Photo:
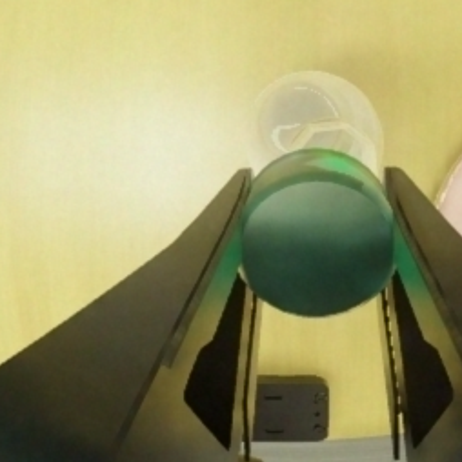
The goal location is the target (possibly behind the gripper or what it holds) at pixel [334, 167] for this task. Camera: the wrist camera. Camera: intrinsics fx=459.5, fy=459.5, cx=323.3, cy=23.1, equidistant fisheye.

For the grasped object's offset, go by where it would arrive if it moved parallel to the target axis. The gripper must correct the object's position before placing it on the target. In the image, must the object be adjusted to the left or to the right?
To the right

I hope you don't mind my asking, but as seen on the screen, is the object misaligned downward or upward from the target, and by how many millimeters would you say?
Downward, 7 mm

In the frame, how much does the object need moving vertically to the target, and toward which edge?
7 mm, toward the top edge

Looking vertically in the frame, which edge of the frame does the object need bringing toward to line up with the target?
The top edge

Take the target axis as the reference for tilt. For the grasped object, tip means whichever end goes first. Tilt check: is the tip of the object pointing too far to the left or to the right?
right

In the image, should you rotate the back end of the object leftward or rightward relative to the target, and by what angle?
Rightward, 3.6°

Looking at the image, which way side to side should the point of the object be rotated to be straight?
Left

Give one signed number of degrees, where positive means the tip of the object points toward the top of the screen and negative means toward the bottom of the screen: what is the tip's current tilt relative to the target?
4.2

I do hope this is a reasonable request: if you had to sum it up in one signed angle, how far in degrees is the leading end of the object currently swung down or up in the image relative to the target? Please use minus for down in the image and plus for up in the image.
+4.2°

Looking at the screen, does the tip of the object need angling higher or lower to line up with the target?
Lower
